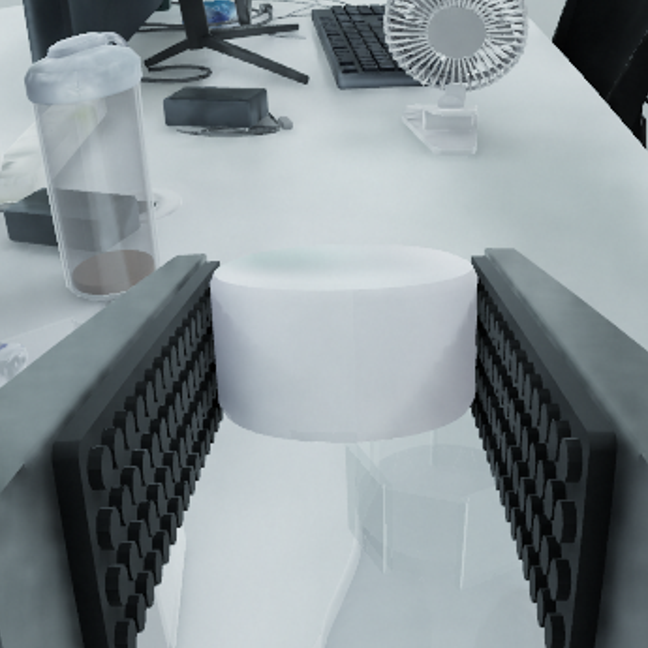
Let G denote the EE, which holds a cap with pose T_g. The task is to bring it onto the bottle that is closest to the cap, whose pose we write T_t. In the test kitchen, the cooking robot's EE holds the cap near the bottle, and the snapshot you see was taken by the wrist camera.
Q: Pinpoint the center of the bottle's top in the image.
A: (448, 437)
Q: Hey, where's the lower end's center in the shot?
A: (346, 404)
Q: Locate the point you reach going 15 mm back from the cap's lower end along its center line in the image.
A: (344, 292)
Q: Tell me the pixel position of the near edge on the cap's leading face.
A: (338, 448)
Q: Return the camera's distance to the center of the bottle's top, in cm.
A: 12.9 cm
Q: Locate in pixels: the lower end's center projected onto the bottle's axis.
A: (450, 401)
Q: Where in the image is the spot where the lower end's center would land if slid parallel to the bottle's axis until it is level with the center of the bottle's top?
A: (347, 440)
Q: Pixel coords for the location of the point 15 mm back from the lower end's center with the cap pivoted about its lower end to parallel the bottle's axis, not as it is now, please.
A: (343, 303)
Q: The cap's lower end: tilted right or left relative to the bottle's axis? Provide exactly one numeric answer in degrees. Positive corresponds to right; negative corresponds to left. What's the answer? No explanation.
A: 1
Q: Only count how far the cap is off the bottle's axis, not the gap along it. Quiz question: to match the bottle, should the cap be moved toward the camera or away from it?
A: Away from it
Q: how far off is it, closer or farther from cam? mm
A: closer, 1 mm
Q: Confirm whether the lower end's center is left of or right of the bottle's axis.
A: Left
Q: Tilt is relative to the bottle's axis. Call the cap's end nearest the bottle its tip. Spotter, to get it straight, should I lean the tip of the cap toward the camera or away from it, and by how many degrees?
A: Away from the camera, 16°
